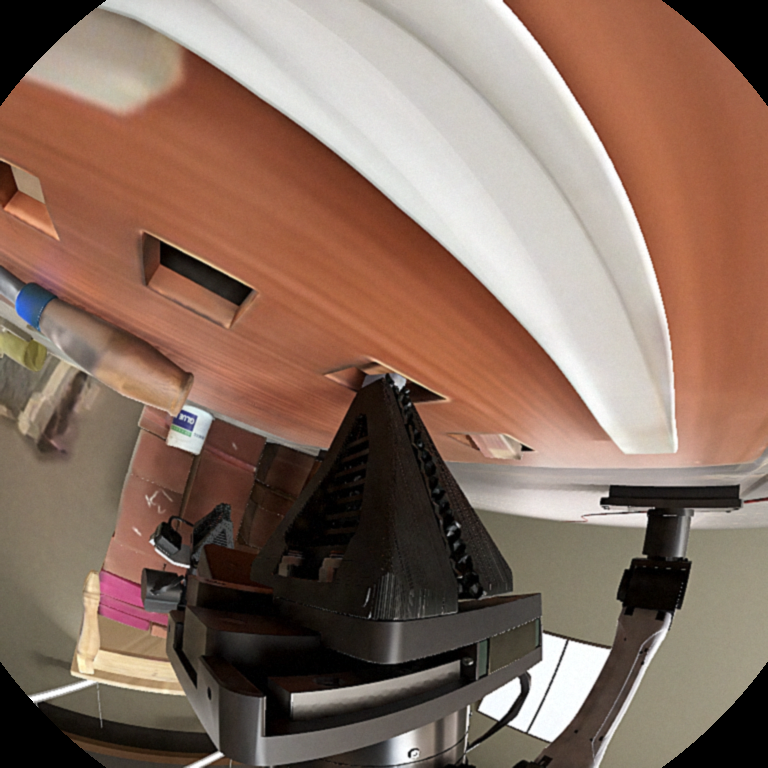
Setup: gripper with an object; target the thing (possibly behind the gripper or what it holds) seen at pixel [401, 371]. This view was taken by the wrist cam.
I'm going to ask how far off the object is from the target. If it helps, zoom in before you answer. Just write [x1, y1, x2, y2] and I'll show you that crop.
[270, 250, 500, 480]
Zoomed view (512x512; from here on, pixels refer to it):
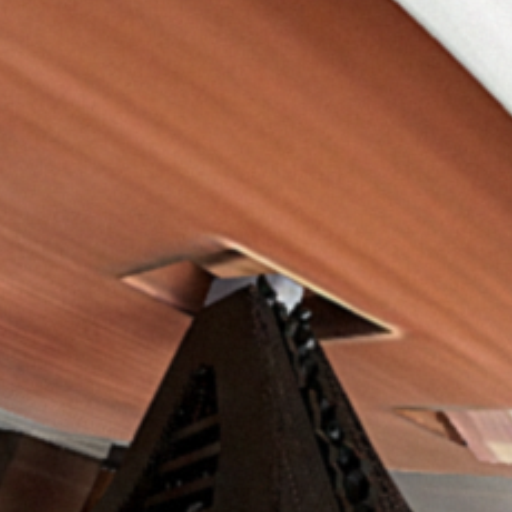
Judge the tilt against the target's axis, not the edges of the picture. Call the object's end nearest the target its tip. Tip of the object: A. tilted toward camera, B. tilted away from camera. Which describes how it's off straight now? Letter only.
A
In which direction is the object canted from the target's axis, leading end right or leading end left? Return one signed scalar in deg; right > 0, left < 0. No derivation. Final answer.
4
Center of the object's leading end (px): [259, 282]
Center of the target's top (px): [291, 269]
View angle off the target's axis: 68°
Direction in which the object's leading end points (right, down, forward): [0.32, -0.91, 0.25]
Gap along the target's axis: 3.7 mm
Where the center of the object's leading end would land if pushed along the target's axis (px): [264, 262]
